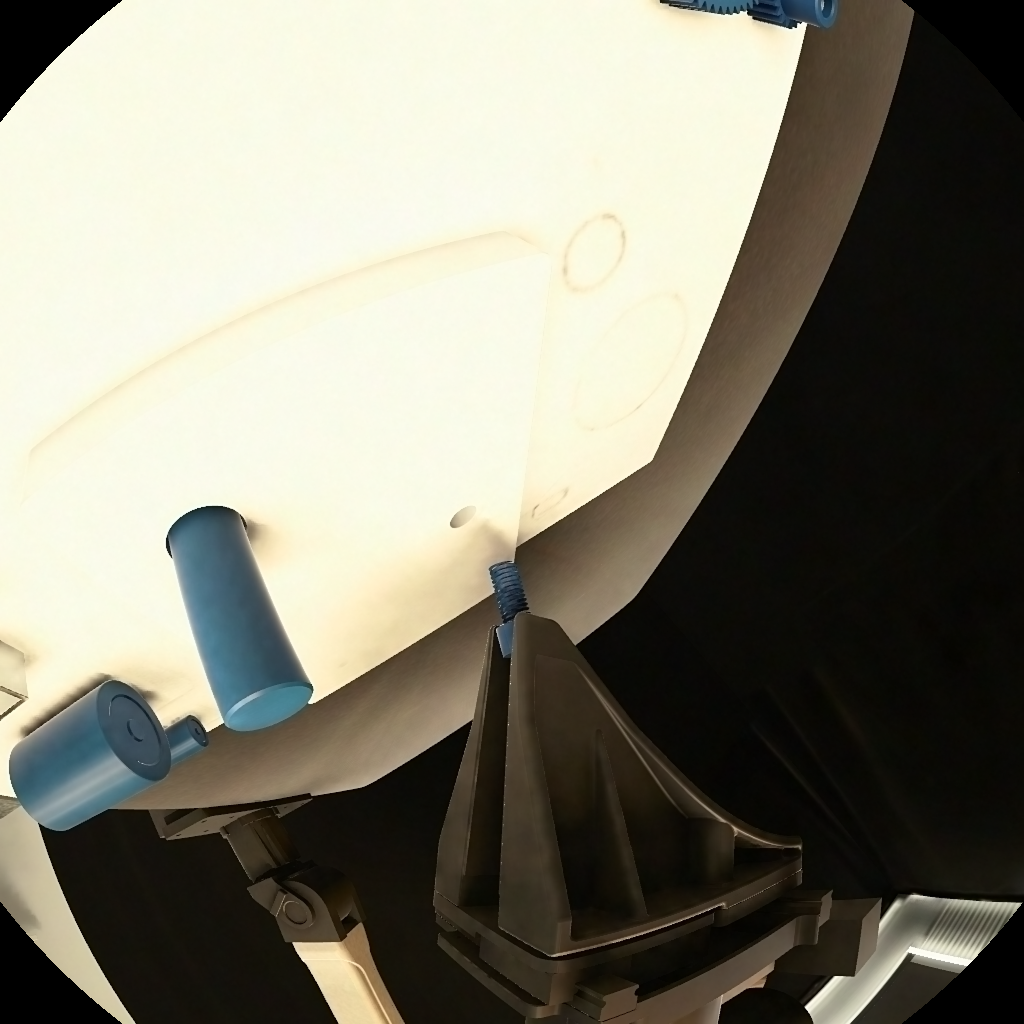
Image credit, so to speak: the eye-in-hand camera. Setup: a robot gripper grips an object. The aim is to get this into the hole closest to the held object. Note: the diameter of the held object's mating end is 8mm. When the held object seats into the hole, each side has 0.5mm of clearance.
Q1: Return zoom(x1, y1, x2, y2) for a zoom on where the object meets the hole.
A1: zoom(390, 460, 580, 650)
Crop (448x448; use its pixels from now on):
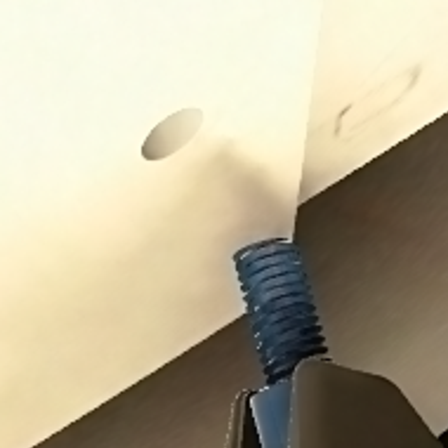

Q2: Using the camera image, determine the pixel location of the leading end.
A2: [264, 250]

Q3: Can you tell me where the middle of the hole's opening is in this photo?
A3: [173, 135]

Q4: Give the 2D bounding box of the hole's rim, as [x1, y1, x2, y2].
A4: [142, 108, 203, 161]

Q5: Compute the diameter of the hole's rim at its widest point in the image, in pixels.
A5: 74 px

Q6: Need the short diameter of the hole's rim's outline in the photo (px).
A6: 34 px

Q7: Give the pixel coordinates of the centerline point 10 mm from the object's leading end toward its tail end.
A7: [286, 328]

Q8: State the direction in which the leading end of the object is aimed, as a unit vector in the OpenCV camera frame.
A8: [-0.26, -0.87, 0.42]

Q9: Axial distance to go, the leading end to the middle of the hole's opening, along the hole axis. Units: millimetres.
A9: 18.0 mm

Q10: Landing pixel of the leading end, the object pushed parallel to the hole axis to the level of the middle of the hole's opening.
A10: [182, 145]

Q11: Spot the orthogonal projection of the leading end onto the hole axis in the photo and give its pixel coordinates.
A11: [258, 242]

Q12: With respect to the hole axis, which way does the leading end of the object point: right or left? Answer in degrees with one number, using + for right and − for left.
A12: 21.7

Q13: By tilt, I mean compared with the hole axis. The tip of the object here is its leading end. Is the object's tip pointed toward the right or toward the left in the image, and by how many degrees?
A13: Toward the right, 21.7°

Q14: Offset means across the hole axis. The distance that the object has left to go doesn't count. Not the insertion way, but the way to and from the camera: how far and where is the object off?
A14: 3.6 mm too far from the camera

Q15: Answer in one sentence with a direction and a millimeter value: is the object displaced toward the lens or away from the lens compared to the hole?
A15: It is displaced 3.6 mm away from the lens.
